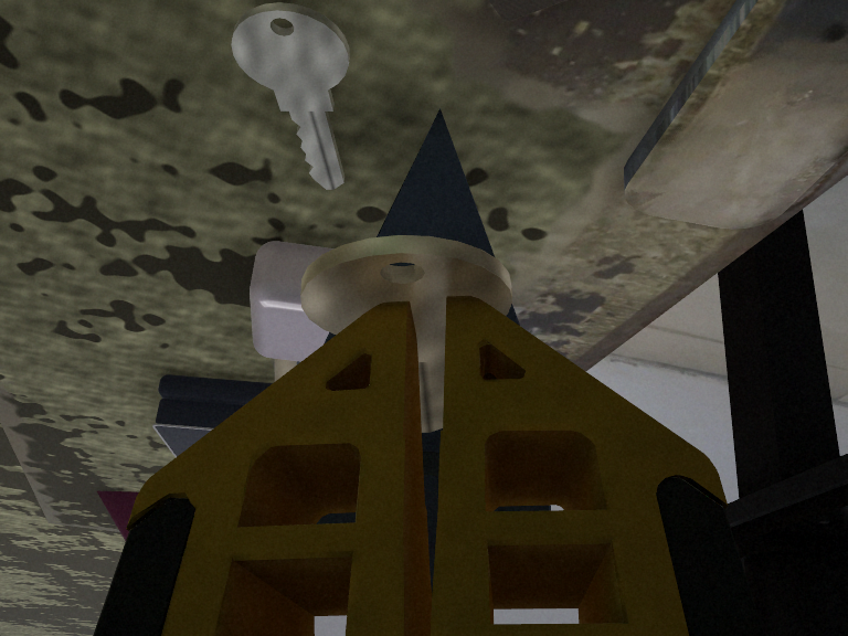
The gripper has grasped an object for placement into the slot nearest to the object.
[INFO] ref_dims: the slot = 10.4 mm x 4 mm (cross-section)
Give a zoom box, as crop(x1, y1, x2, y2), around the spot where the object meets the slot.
crop(340, 360, 510, 530)
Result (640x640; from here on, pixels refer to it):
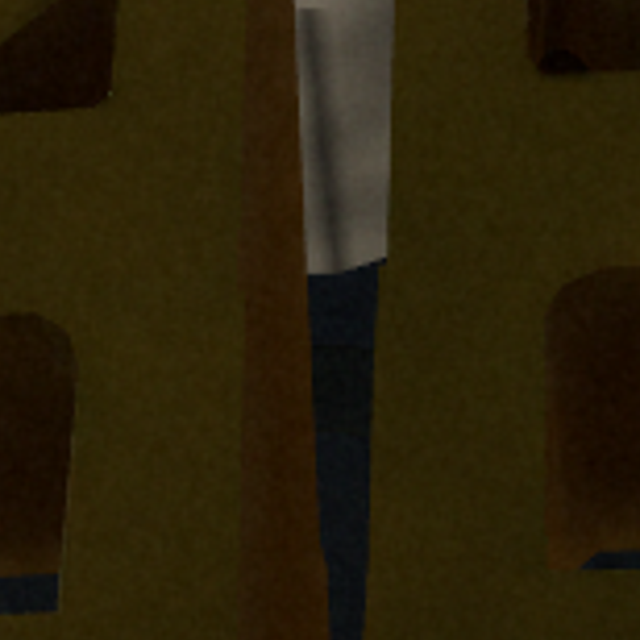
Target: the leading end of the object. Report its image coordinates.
(324, 249)
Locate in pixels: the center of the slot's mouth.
(313, 387)
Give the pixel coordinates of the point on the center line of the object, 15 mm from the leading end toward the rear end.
(307, 134)
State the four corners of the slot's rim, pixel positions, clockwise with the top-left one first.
(211, 342), (417, 355), (415, 433), (206, 420)
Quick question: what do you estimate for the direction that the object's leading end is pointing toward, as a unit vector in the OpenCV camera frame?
[0.05, 0.43, 0.90]
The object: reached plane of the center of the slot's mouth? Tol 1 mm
no
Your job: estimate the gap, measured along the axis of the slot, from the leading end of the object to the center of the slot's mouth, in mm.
18.3
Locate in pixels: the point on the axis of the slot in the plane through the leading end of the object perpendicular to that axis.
(340, 265)
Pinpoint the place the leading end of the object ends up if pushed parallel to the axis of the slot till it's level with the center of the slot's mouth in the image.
(299, 373)
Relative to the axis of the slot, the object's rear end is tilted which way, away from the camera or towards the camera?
towards
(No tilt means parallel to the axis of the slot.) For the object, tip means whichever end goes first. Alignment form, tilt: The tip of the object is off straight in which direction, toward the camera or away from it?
The tip is off straight by 3° away from the camera.
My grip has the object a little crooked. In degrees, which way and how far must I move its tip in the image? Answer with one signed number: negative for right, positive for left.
6°
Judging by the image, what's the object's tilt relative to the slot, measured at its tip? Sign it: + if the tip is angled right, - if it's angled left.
6°
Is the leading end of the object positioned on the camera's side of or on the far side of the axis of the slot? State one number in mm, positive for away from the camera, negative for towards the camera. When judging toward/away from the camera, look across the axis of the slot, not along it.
0.6
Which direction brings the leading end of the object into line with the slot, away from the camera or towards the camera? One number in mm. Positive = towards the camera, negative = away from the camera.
0.6
